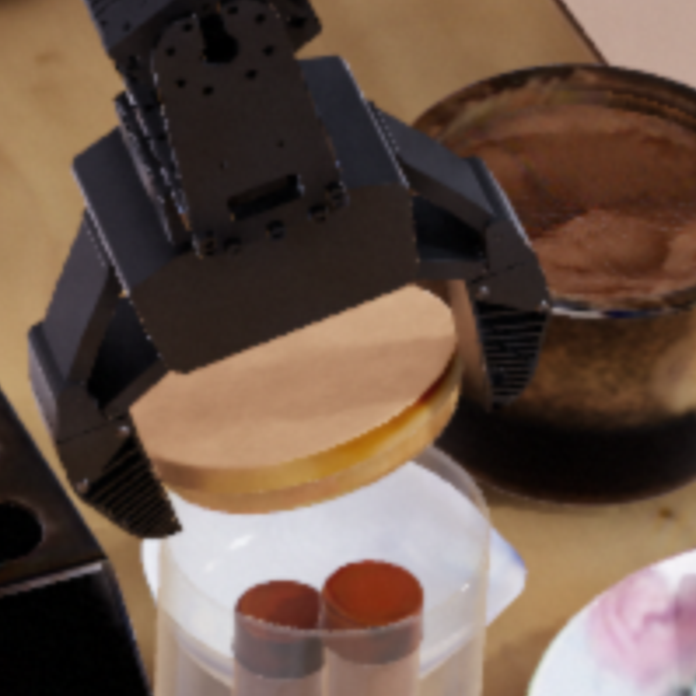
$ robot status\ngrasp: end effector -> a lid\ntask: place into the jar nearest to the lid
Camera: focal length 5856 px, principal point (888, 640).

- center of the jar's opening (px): (326, 523)
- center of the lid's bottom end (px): (310, 428)
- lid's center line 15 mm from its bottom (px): (295, 385)
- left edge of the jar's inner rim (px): (163, 516)
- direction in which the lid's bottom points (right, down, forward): [0.23, 0.81, 0.54]
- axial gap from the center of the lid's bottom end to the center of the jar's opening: 2.76 cm
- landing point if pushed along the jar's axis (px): (306, 498)
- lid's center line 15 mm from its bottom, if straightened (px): (311, 388)

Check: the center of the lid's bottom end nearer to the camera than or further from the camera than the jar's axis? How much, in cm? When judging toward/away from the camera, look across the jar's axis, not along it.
1.09 cm further

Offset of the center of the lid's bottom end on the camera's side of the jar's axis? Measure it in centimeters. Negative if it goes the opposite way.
-1.09

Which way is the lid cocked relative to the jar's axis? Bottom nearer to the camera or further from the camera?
nearer

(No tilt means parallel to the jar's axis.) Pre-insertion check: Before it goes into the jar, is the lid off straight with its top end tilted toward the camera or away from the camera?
Its top end is tilted 9° away from the camera.
